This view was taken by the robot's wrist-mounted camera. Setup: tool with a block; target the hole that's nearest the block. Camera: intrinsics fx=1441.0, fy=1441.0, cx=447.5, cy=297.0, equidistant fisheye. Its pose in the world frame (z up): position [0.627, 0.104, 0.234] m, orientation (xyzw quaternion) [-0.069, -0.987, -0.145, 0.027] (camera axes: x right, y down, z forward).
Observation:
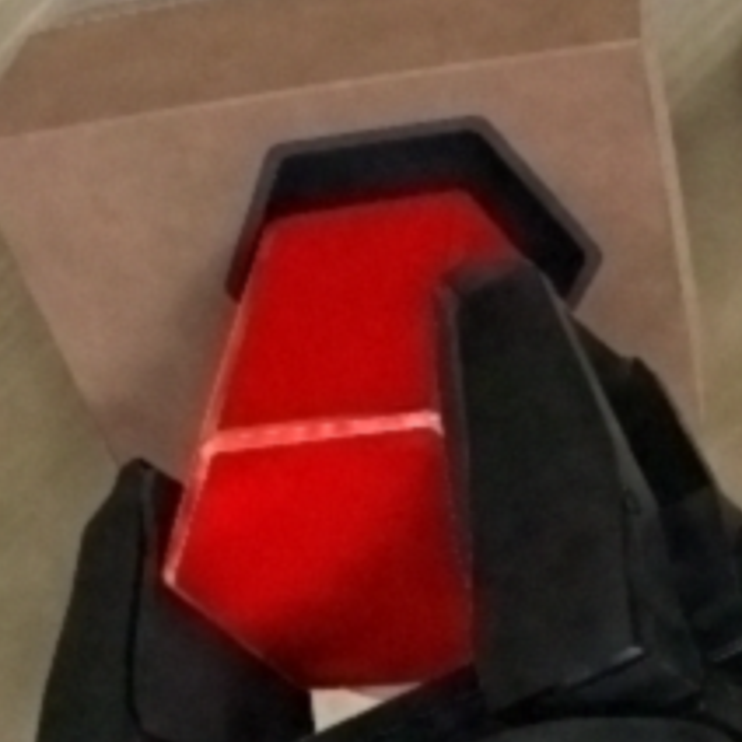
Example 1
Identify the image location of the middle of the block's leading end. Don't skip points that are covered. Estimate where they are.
[397, 331]

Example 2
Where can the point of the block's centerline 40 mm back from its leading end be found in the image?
[359, 572]

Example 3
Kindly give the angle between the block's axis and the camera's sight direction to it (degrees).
37°

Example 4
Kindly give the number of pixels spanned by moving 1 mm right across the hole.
8.1

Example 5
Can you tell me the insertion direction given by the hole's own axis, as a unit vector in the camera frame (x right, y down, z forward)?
[0.10, -0.64, 0.77]

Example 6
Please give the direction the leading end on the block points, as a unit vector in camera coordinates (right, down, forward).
[0.07, -0.57, 0.82]

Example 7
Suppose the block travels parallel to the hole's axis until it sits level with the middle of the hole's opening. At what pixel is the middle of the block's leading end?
[405, 286]

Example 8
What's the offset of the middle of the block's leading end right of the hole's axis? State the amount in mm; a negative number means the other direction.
-0.1

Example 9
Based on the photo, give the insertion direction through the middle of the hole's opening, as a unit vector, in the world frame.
[-0.21, -0.37, -0.90]

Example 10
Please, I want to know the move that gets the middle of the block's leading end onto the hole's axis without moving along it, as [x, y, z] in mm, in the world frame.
[-0.7, -2.0, 1.0]

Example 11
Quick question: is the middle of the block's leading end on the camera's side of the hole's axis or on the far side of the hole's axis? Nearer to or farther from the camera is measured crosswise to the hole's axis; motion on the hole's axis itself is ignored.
far side

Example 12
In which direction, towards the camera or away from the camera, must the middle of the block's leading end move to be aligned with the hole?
towards

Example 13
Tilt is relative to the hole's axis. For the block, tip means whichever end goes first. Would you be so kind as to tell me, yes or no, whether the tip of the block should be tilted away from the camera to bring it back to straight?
No
